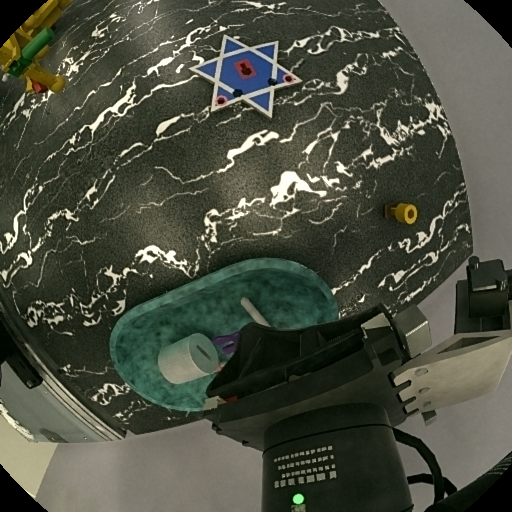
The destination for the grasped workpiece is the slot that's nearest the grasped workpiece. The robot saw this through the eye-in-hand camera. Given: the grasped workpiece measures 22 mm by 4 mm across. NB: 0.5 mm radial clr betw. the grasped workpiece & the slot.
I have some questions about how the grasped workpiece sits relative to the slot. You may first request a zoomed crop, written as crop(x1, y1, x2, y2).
crop(160, 300, 260, 400)
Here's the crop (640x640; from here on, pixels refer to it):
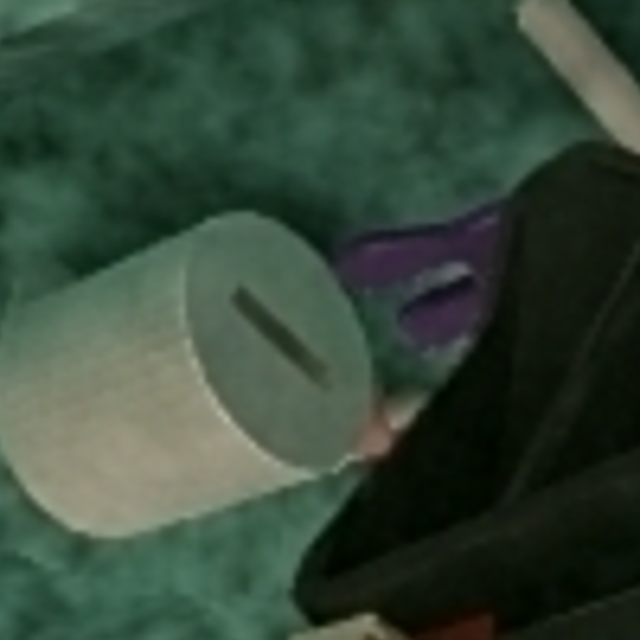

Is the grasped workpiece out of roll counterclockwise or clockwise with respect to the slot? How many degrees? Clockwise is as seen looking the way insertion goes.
3 deg counterclockwise

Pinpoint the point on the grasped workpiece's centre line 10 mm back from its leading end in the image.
[433, 279]

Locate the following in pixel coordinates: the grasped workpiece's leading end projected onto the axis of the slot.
[399, 292]

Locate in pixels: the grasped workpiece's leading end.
[376, 303]

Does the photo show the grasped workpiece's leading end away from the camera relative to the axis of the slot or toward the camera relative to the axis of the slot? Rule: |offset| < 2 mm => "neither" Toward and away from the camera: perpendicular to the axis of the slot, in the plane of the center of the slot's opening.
toward

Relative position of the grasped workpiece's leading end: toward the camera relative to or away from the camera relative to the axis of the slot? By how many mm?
7 mm toward

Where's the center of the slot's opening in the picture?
[283, 340]

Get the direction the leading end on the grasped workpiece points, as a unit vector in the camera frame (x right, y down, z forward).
[-0.85, 0.49, 0.21]

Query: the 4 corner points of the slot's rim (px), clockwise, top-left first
[238, 280], [335, 374], [329, 396], [229, 303]

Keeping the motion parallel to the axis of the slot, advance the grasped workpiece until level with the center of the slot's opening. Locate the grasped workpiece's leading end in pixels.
[259, 351]
